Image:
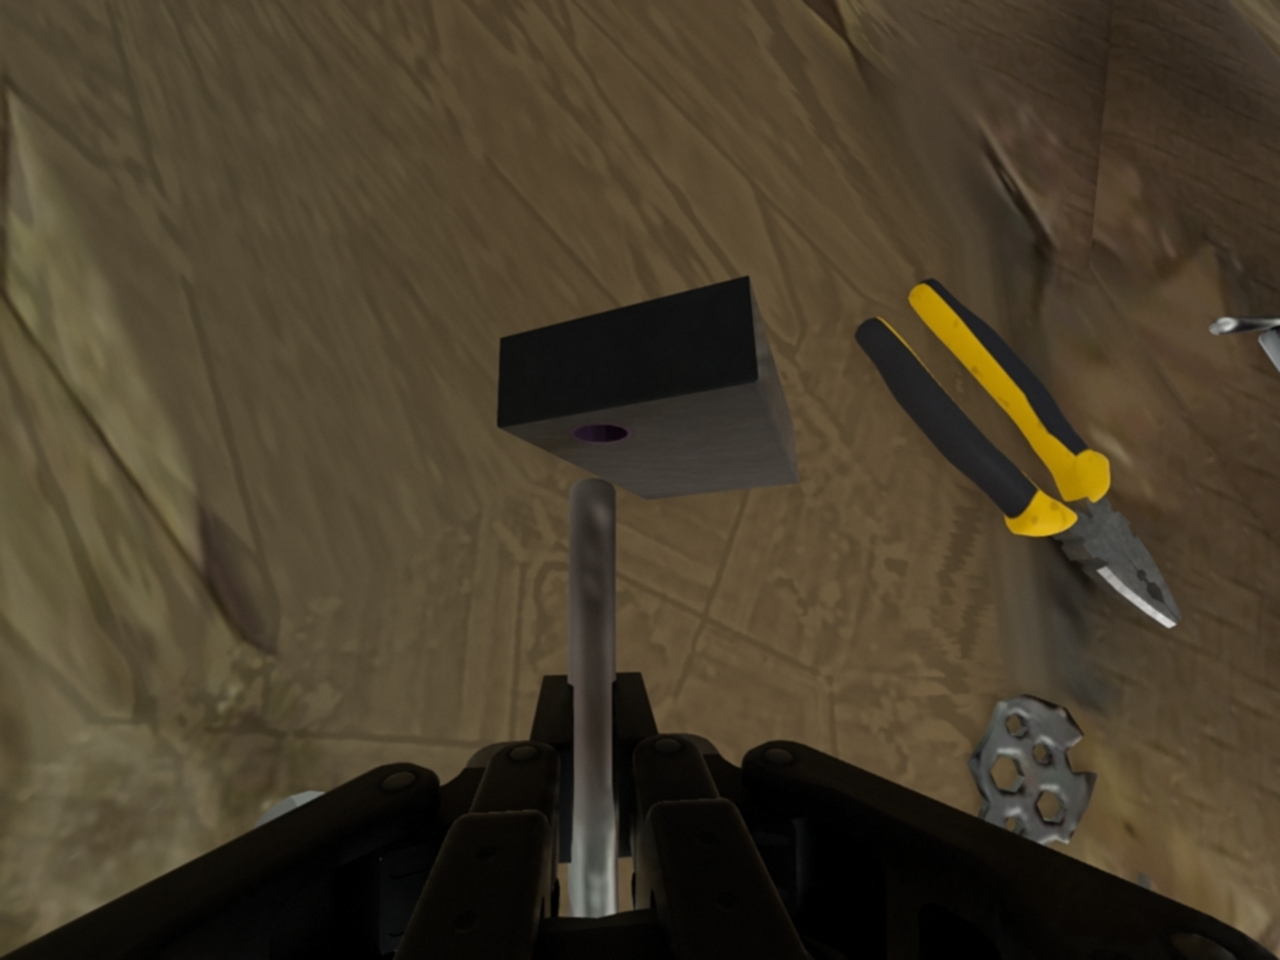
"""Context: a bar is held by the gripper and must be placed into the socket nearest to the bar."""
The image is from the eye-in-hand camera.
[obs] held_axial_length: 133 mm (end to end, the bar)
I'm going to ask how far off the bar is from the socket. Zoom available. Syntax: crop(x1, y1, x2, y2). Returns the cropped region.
crop(430, 420, 680, 670)
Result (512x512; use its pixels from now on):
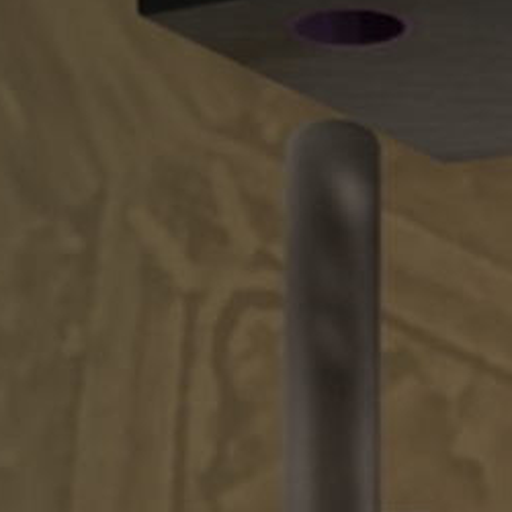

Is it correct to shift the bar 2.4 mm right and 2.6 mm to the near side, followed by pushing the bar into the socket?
Not yet. Swing the bar's tail end 7° to the near side, pivoting on its leading end. Then make that move, and push it straight in.

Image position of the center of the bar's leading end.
(332,118)

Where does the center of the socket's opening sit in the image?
(350,28)

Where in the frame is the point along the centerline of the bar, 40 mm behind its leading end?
(334,440)

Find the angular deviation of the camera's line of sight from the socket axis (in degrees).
71°

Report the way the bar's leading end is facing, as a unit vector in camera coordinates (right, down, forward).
[-0.02, -0.99, 0.12]

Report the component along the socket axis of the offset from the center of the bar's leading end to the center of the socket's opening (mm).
11.1 mm

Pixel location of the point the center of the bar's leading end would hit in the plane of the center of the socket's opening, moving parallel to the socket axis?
(331,35)

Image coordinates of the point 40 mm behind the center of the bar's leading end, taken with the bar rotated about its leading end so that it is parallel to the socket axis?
(335,445)
